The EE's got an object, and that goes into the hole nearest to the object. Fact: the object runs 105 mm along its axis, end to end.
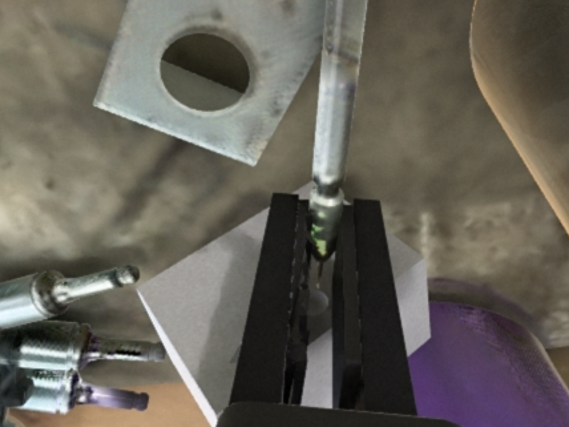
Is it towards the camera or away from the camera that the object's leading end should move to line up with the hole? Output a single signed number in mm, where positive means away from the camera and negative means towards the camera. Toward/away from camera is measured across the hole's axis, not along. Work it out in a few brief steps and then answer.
Leading end at [318, 288], hole at [313, 302]
Gap along the axis ≈ 3.0 mm
Pushed straight in, it lands at [319, 296]
Its miss has a component of 5.1 px away from the camera
Scale that way ≈ 3.03 px/mm
Offset = 5.1 / 3.03 = 1.7 mm
=> -1.7
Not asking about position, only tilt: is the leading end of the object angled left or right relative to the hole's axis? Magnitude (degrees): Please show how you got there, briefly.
Leading end at [318, 288]
50 mm back along its center line: [333, 133]
If it were straight, that would be at [283, 135]
The difference has a component of 49.6 px right
At about 4.63 px/mm, that's 49.6 / 4.63 = 10.7 mm
Its back end leans asin(10.7 / 50) = 12° that way, so its leading end points left
=> 12° left
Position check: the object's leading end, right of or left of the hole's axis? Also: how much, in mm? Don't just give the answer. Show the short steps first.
Leading end at [318, 288], hole at [313, 302]
Gap along the axis ≈ 3.0 mm
Pushed straight in, it lands at [319, 296]
Its miss has a component of 7.9 px right
Scale that way ≈ 3.75 px/mm
Offset = 7.9 / 3.75 = 2.1 mm
=> 2.1 mm right
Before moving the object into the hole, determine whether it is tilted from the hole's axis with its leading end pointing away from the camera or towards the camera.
away
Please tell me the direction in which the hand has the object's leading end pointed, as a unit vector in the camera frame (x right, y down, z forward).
[-0.04, 0.83, 0.56]
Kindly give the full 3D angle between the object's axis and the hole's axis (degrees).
13
